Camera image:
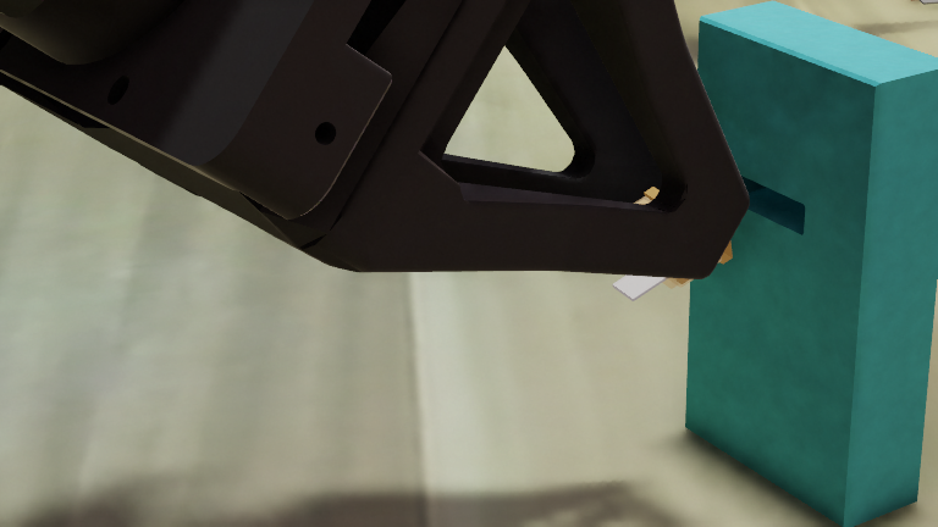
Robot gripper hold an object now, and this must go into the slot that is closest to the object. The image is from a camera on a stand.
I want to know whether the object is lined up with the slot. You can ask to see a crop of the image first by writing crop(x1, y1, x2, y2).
crop(540, 0, 900, 360)
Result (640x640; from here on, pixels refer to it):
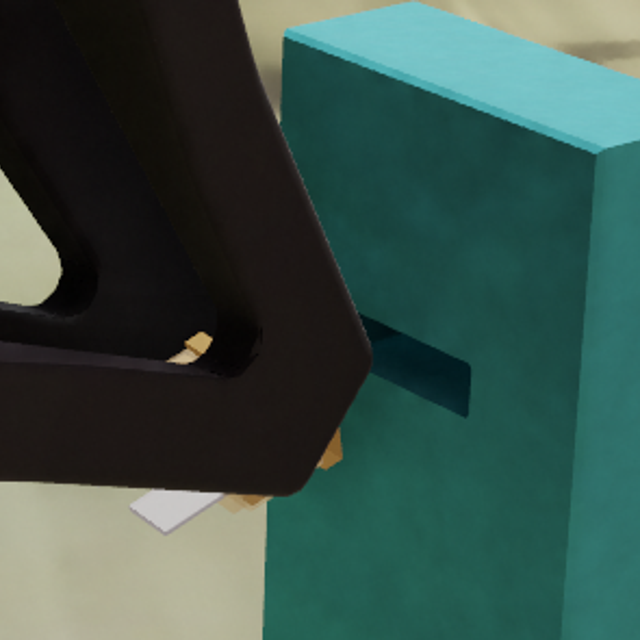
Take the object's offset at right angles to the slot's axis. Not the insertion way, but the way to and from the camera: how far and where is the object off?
1.0 mm too close to the camera
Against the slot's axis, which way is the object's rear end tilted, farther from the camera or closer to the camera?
farther
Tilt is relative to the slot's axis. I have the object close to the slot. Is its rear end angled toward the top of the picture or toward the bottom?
Bottom
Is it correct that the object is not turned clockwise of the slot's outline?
No
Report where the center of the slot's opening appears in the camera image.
(398, 358)
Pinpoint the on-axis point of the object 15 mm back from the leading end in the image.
(139, 479)
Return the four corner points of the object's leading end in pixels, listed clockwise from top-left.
(199, 329), (340, 421), (344, 460), (204, 367)
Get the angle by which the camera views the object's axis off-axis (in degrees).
63 deg
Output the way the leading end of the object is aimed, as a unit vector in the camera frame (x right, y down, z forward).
[0.79, -0.50, 0.36]
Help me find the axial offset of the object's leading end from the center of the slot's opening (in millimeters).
15.3 mm
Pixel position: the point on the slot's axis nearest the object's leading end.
(264, 395)
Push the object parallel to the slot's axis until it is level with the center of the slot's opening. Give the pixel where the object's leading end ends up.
(404, 356)
